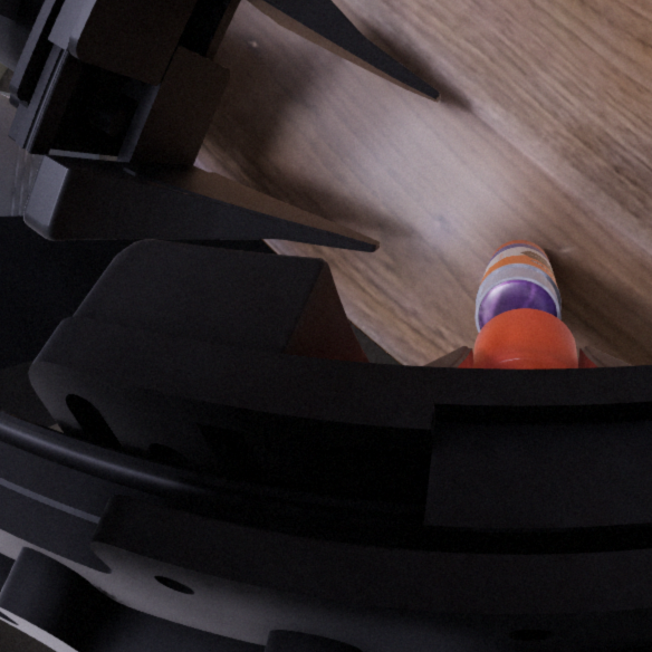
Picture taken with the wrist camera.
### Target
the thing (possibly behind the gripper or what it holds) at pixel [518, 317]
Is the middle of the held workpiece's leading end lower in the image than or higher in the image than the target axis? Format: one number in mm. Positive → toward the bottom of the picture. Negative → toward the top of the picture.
6.8
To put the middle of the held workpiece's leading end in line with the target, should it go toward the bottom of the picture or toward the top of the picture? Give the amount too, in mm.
6.8 mm up
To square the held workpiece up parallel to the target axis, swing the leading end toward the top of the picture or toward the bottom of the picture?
down
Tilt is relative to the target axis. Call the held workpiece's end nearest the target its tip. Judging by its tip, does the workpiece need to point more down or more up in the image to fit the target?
down
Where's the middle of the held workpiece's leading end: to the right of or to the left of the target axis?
right
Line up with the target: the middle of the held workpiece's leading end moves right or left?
left
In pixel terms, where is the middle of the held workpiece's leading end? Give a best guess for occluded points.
x=525, y=352
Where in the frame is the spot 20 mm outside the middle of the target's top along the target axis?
x=517, y=334
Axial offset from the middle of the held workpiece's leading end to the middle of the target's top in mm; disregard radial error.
Hard to tell from nearly end-on: probably 4 to 24 mm. A side view would settle it.
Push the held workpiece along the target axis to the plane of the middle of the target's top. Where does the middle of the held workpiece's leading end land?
x=524, y=340
